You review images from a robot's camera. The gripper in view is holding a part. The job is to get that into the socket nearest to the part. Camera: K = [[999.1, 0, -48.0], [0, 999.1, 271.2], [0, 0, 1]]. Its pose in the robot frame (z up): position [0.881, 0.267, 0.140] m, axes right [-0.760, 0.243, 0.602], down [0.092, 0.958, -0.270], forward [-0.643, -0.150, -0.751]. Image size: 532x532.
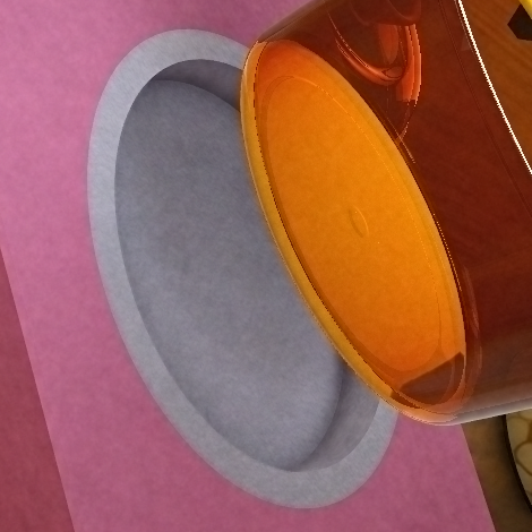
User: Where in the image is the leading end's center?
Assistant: (356, 222)

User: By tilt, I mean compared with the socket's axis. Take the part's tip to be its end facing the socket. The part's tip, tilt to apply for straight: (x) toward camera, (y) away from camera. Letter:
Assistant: y

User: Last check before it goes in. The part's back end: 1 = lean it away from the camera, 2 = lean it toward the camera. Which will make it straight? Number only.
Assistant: 2

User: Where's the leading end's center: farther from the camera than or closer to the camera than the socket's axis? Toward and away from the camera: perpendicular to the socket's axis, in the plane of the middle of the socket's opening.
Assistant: Farther

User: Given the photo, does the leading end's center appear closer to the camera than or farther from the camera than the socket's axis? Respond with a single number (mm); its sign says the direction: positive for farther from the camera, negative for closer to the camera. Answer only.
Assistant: 6.7

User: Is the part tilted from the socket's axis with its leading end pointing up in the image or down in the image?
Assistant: Down

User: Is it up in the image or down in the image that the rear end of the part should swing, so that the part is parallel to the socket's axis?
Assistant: Down

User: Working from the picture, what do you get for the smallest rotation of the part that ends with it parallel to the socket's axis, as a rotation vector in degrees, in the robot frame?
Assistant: [-5, 7, 0]

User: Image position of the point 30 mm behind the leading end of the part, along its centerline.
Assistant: (519, 154)

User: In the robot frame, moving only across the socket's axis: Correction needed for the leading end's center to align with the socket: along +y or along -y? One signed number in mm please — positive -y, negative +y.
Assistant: -1.3

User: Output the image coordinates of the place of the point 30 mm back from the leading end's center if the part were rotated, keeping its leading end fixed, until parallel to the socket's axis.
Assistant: (517, 168)

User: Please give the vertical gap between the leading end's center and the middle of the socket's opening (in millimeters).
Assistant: 16.8 mm

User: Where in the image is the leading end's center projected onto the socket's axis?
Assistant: (340, 231)

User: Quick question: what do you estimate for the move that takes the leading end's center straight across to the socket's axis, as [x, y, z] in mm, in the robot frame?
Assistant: [6.6, 1.3, 0.0]

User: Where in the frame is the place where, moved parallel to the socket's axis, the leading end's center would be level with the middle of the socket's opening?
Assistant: (281, 248)
